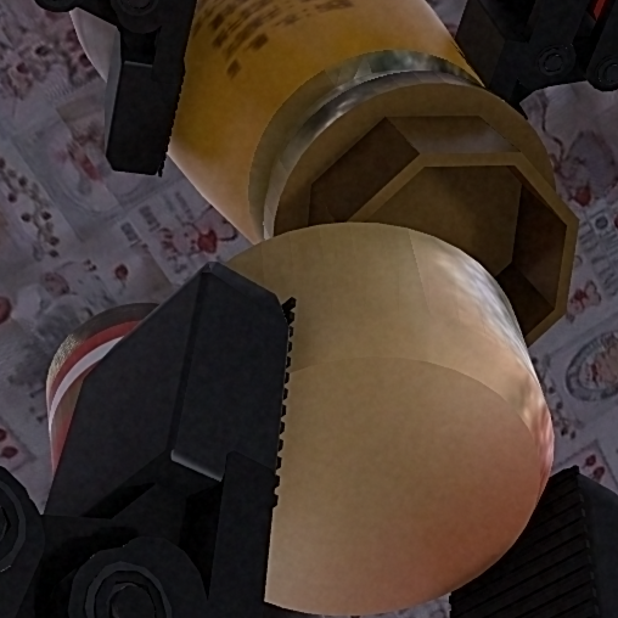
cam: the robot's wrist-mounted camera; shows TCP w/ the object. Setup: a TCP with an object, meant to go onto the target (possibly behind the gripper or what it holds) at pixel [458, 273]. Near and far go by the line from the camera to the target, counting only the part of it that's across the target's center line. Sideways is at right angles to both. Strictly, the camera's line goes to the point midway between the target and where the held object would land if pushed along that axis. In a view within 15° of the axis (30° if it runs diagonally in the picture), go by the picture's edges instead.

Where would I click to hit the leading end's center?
(344, 366)
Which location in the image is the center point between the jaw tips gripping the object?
(381, 413)
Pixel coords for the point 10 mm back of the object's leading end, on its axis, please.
(356, 444)
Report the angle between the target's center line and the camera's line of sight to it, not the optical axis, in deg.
33.7
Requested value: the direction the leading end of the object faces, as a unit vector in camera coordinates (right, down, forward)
[-0.09, -0.46, 0.88]
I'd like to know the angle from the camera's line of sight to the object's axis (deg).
42.5
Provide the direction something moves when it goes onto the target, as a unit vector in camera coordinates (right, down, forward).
[-0.24, -0.28, 0.93]
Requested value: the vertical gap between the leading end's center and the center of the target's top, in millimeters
9
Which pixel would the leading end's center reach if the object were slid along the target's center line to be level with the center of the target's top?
(322, 320)
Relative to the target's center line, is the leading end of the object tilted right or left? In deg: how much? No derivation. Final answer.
12.6° right
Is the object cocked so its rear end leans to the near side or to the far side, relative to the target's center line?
far side
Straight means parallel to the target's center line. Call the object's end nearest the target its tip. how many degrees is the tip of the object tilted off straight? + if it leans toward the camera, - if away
+5.2°
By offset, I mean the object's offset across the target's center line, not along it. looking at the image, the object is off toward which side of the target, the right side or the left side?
the left side
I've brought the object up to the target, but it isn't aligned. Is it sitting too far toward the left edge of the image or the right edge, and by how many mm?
The left edge, 15 mm
